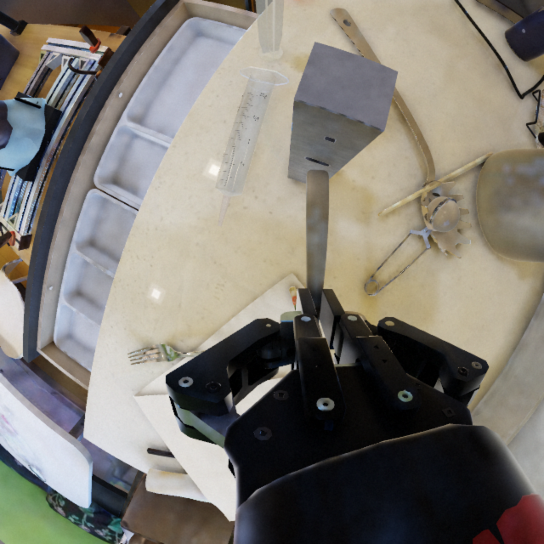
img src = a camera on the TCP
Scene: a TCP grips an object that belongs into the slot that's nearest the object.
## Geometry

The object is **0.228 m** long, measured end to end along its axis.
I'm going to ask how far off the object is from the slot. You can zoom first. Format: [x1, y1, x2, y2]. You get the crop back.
[240, 130, 370, 260]
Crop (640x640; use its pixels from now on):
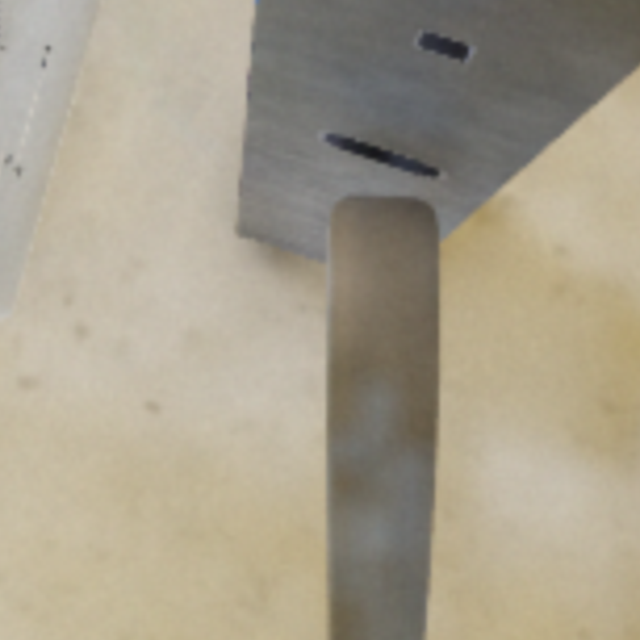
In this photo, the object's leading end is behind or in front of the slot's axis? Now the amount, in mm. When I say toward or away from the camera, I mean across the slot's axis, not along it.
Unclear from this view: somewhere between 17 mm in front and 6 mm in front. A closer look or another angle would help.
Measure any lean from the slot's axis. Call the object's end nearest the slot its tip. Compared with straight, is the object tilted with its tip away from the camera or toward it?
It's tilted with its tip away from the camera.
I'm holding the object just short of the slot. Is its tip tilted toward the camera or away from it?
Away from the camera.
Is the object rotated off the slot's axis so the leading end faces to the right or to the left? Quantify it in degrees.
16.1° left
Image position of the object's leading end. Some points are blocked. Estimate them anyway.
(384, 196)
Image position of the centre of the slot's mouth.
(382, 155)
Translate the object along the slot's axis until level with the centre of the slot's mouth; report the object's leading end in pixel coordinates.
(400, 145)
